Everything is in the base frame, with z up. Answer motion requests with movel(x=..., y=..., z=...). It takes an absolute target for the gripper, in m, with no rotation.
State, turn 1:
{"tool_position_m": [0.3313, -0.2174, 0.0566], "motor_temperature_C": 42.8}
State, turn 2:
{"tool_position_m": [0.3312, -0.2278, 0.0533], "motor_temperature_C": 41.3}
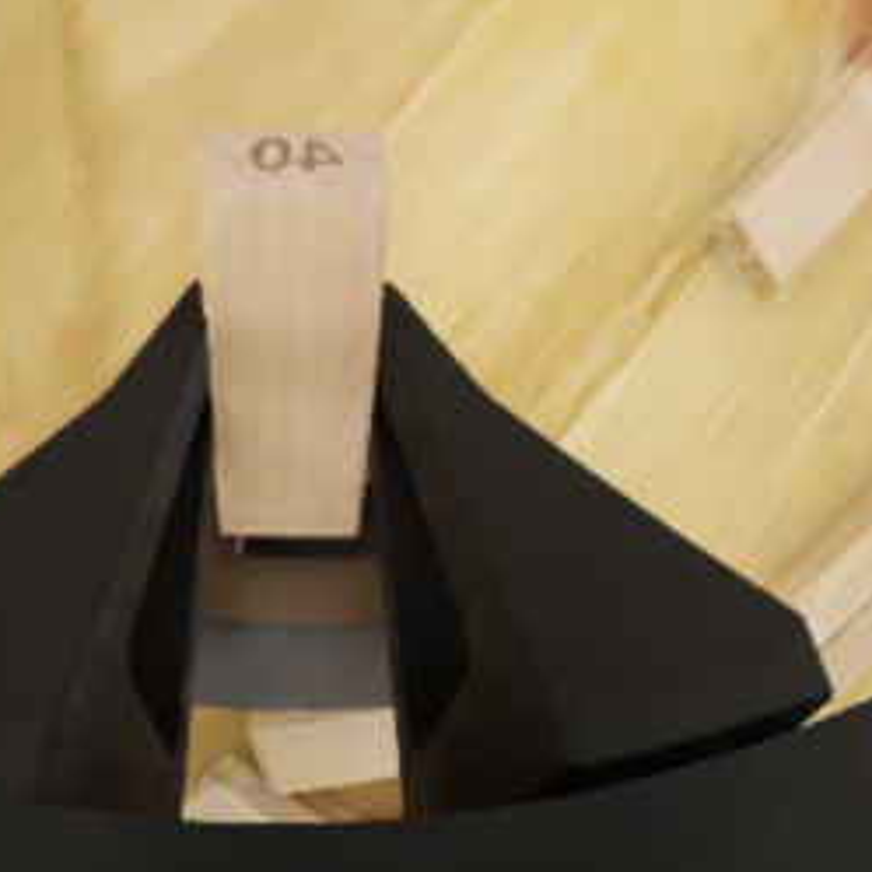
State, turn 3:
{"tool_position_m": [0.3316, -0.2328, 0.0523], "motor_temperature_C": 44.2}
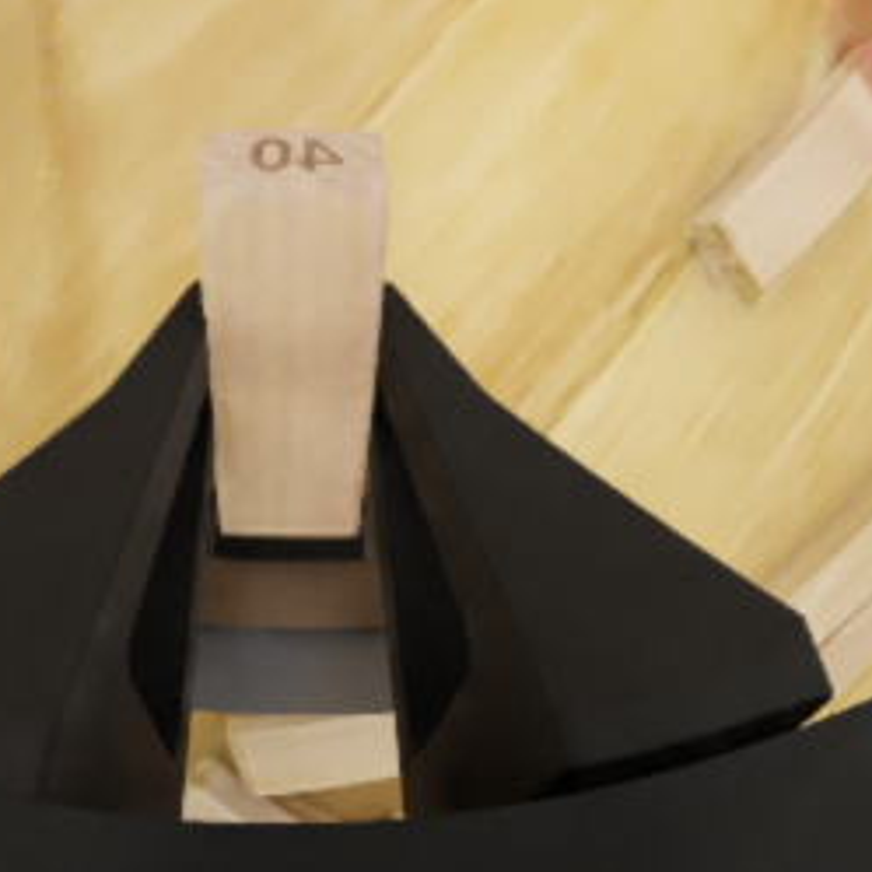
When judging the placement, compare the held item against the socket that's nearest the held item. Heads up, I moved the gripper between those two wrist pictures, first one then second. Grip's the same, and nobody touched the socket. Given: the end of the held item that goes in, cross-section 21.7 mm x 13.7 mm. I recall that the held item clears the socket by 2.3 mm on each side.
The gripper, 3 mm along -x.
movel(x=0.3286, y=-0.2328, z=0.0523)
